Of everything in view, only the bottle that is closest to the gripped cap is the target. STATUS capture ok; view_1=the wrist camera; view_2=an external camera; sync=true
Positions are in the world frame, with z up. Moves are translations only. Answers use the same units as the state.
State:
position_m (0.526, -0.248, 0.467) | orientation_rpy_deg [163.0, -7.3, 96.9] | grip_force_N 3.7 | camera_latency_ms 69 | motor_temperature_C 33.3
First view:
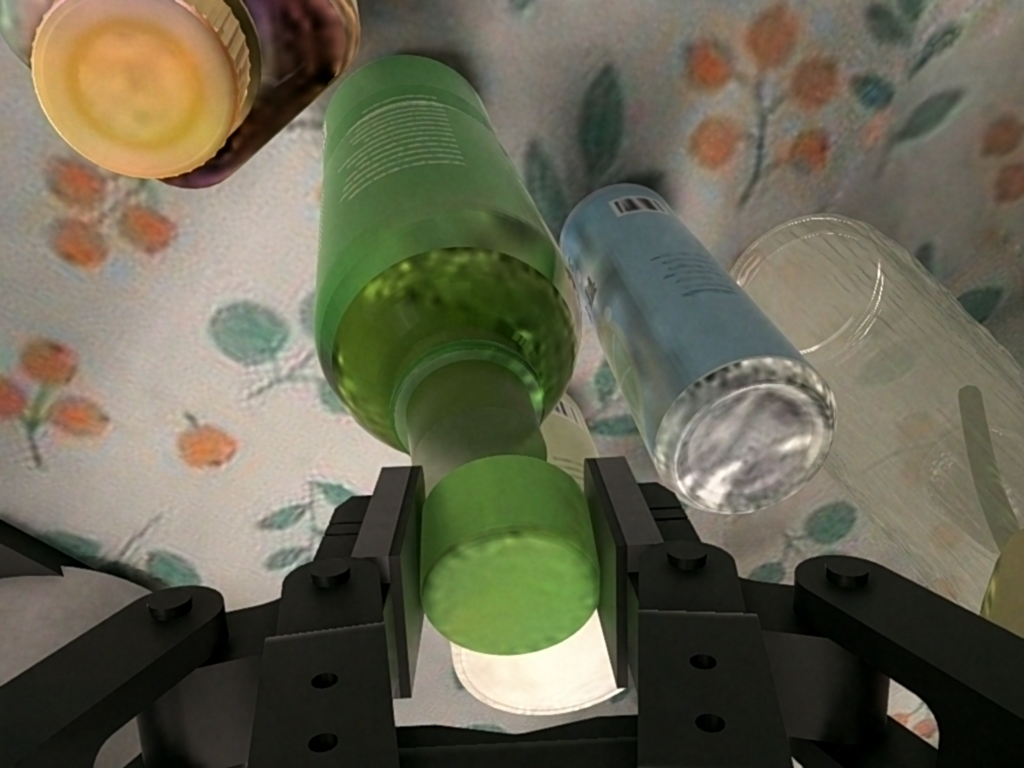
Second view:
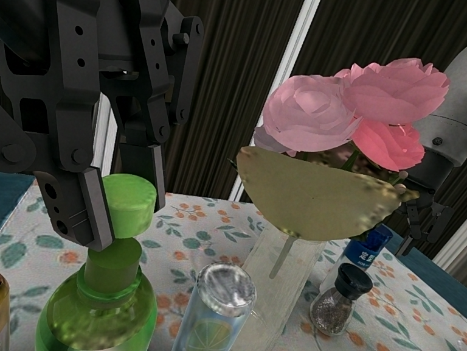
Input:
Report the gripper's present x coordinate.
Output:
0.526 m
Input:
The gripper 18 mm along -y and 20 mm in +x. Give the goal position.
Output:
(0.546, -0.266, 0.467)
